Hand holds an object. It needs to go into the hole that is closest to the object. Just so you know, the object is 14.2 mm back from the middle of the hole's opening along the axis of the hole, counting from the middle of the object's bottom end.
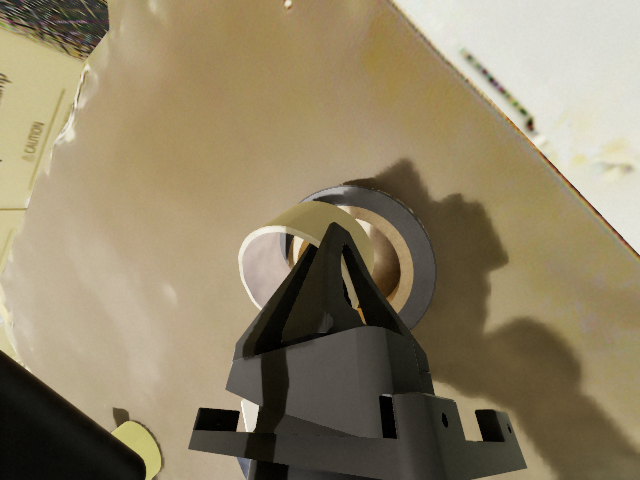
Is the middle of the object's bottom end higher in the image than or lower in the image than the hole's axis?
Higher
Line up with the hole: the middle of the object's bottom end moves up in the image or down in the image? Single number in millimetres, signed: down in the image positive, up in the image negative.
17.1
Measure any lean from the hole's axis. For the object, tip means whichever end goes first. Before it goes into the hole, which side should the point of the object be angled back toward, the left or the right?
It should be angled back toward the left.
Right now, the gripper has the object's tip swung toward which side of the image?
Right
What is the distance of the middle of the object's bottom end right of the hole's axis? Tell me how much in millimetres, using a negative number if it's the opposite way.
-15.9
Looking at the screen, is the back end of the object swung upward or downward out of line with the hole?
downward
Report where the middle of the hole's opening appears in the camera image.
[345, 270]
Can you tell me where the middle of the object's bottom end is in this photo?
[321, 252]
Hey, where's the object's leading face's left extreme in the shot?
[276, 246]
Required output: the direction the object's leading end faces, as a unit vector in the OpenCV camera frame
[0.41, -0.43, 0.80]
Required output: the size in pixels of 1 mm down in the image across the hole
1.2
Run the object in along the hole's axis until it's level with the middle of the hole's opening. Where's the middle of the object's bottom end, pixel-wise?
[327, 248]
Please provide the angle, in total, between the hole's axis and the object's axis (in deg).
17.8°
